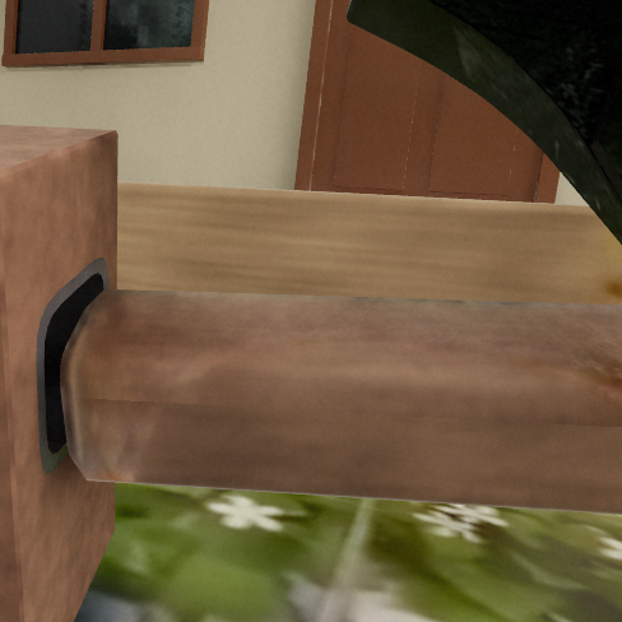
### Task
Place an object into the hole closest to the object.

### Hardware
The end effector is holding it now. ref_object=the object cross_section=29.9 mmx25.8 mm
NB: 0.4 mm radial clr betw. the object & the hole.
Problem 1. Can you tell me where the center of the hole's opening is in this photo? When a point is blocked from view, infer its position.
(78, 358)
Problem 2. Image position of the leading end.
(81, 379)
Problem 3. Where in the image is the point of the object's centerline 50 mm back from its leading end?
(380, 390)
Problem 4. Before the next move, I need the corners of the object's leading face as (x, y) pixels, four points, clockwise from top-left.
(91, 287), (101, 392), (68, 482), (53, 360)
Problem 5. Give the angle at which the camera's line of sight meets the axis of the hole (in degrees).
71.7°
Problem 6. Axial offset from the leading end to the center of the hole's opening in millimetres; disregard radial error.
1.8 mm
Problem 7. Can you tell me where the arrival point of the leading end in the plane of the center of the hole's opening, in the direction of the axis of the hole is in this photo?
(71, 377)
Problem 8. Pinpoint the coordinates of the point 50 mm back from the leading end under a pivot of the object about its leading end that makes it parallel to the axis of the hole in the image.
(382, 423)
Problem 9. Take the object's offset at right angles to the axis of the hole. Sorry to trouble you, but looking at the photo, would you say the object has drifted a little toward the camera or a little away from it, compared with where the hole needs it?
toward
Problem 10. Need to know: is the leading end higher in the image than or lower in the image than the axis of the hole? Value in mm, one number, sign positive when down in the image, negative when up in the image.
3.5
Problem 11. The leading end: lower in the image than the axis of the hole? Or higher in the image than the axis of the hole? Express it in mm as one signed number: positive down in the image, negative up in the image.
3.5
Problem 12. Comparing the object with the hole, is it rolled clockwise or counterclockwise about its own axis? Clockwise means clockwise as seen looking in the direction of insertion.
counterclockwise
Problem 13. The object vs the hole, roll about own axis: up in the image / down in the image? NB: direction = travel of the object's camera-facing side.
down
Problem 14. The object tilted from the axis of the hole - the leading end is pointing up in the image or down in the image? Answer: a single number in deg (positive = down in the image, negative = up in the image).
5.9
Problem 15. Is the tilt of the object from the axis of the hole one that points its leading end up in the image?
no
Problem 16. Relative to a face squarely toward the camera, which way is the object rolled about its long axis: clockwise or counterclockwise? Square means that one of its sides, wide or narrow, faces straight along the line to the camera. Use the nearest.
counterclockwise
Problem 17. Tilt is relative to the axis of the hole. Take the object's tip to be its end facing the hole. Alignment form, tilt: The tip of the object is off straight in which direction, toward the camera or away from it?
The tip is off straight by 3.8° toward the camera.
